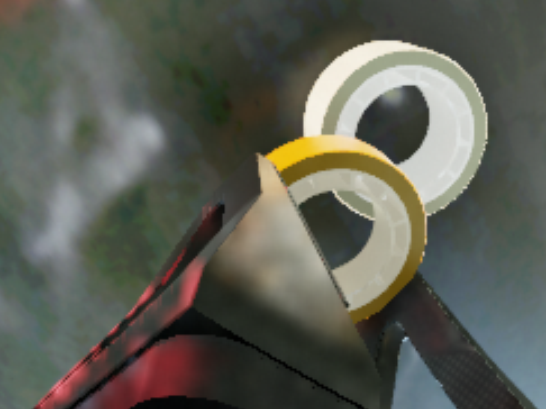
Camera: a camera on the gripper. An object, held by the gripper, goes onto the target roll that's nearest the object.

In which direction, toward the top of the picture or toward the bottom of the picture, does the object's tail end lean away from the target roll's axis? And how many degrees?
0°
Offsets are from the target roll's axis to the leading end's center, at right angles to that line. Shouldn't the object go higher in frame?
Yes
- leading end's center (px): (321, 223)
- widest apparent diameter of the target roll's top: 180 px
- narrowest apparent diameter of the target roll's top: 162 px
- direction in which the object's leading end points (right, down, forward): [-0.22, -0.37, 0.90]
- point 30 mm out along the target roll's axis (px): (463, 181)
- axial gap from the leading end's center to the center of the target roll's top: 1.0 mm
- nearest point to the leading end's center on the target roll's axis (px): (408, 140)
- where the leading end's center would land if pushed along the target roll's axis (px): (320, 221)
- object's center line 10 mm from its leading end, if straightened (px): (331, 241)
